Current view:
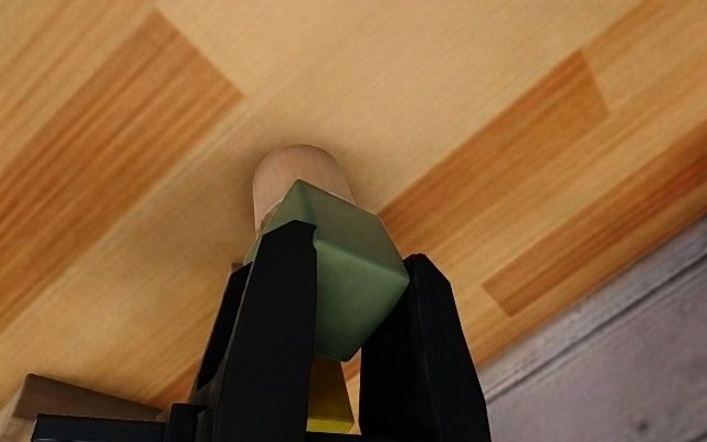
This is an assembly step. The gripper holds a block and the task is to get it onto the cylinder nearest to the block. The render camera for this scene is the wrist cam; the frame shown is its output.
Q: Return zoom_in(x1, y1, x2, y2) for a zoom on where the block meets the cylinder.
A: zoom_in(220, 140, 430, 350)
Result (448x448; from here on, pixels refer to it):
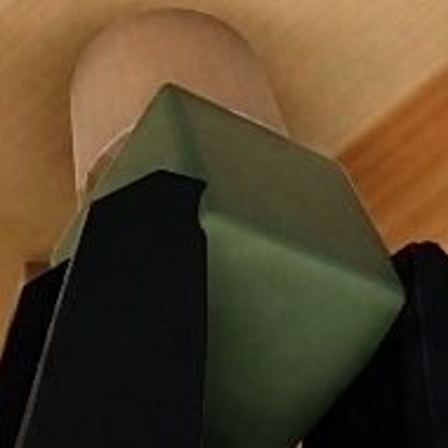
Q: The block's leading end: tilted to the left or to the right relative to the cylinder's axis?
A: Left
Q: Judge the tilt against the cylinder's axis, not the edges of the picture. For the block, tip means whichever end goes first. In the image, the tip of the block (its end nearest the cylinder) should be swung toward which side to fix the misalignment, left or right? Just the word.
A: right
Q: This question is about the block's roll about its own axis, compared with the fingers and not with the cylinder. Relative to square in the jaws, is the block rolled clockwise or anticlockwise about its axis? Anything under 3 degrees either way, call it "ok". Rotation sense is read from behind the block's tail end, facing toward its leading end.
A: Clockwise
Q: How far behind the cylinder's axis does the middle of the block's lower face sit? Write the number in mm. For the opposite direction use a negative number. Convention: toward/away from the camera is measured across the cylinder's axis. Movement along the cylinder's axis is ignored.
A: 0
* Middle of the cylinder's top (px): x=194, y=206
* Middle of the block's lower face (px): x=198, y=210
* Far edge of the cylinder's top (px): x=215, y=291
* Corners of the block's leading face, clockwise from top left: x=165, y=74, x=346, y=163, x=225, y=324, x=45, y=258
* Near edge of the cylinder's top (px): x=170, y=110
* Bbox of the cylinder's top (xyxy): [78, 108, 305, 294]
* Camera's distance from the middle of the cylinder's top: 12.9 cm
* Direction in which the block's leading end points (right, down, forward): [-0.24, -0.53, 0.81]
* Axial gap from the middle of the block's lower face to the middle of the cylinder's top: 1 mm
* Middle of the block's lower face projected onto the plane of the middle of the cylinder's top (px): x=196, y=204
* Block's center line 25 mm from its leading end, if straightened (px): x=231, y=348
